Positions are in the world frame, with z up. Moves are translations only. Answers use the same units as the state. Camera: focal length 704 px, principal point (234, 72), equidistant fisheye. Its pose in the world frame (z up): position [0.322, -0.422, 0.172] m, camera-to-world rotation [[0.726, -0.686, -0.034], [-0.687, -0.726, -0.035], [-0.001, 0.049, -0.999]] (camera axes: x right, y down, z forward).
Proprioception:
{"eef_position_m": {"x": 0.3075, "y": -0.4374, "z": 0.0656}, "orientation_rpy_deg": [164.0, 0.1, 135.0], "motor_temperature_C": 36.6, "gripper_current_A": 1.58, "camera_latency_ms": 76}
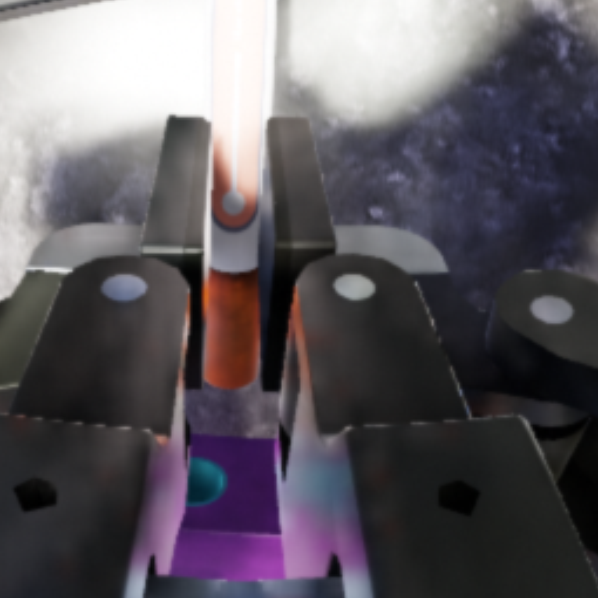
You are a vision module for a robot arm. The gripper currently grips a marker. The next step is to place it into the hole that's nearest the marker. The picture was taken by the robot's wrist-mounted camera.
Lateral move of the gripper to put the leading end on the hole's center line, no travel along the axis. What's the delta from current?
{"x": -0.0055, "y": 0.0042, "z": 0.0039}

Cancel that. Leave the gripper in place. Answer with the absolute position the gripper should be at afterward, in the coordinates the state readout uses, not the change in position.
{"x": 0.3075, "y": -0.4374, "z": 0.0656}
